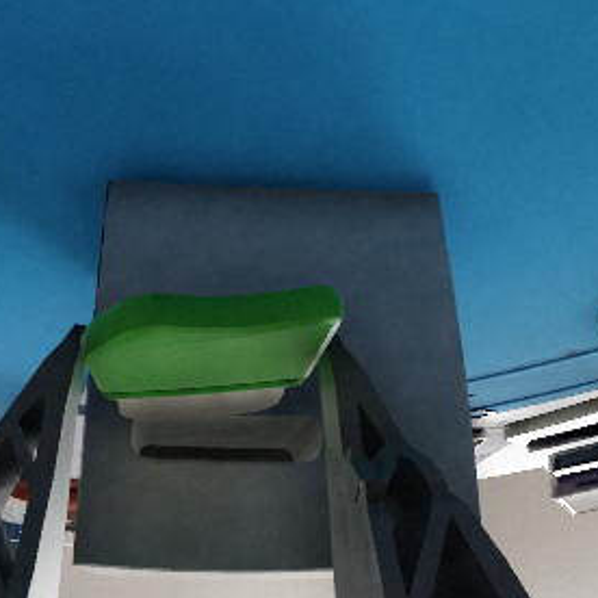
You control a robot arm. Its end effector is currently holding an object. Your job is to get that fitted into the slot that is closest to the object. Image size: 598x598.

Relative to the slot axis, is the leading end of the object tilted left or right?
Right
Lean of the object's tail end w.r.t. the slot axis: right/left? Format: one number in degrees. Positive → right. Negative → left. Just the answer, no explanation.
-2
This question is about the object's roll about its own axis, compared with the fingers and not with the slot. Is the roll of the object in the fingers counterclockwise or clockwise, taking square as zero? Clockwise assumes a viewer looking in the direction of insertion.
Counterclockwise
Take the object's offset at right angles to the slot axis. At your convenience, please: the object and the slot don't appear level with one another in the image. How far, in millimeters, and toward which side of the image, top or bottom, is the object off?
Toward the top, 3 mm
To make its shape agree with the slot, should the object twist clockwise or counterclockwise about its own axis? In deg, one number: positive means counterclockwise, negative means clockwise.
-6
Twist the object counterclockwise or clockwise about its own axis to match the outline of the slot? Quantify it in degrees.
Clockwise, 6 degrees
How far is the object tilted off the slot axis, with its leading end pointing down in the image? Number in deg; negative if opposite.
0
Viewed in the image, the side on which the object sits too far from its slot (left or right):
Left
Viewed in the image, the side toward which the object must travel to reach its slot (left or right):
Right
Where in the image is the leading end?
[199, 416]
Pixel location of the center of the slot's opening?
[227, 437]
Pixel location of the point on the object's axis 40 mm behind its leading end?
[207, 332]
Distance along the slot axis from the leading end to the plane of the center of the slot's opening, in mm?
Can't tell exactly when looking along the axis: roughly 0 to 4 mm. A side view would settle it.
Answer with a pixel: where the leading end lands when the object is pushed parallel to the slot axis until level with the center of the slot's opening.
[199, 417]
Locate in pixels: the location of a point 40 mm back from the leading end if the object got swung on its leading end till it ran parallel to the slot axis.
[218, 335]
